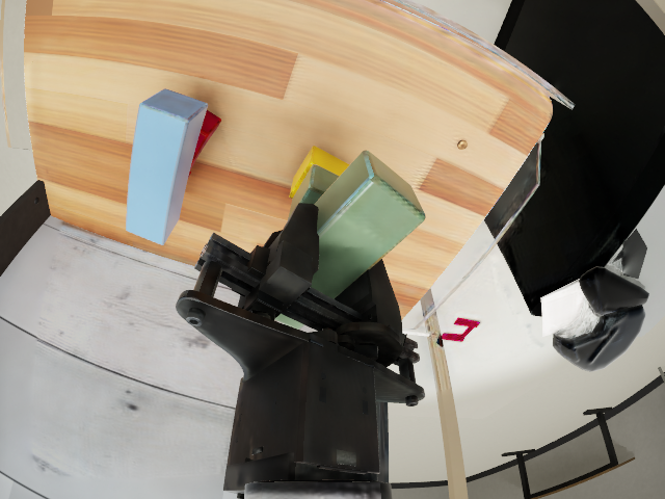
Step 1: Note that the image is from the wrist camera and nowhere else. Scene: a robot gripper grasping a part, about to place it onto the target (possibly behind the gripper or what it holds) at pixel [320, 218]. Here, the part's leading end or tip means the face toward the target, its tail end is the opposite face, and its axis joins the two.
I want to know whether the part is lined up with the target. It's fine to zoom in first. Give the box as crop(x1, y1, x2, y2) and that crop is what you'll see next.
crop(190, 100, 420, 330)
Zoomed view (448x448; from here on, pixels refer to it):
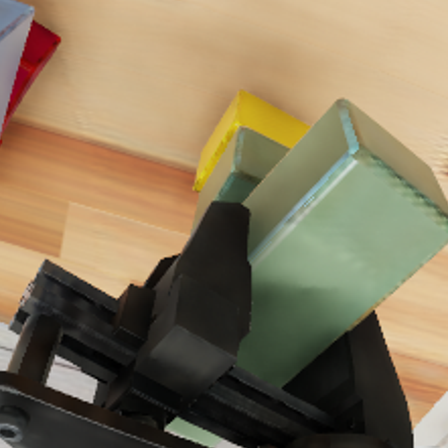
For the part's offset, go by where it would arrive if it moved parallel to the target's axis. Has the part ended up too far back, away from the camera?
No
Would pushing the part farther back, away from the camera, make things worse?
No
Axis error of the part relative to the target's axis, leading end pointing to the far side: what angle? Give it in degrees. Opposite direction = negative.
+4
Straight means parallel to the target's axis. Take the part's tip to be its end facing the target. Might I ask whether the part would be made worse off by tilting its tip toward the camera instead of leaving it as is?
No
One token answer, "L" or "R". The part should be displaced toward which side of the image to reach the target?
L
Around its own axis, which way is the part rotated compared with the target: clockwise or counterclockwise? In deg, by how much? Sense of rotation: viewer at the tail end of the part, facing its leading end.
Clockwise, 14 degrees
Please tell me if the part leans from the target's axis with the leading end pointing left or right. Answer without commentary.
Left
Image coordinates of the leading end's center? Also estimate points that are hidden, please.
(269, 255)
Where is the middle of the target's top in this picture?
(254, 230)
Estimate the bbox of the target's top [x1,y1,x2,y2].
[186, 169, 326, 285]
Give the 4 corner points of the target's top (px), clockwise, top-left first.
(226, 169), (326, 211), (279, 285), (186, 249)
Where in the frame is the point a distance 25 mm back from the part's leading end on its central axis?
(272, 319)
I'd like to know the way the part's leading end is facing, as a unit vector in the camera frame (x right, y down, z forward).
[-0.04, -0.61, 0.79]
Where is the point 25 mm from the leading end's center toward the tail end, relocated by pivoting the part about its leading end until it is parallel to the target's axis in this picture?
(265, 324)
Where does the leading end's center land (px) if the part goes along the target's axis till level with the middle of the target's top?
(271, 214)
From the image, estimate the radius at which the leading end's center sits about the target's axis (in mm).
7 mm
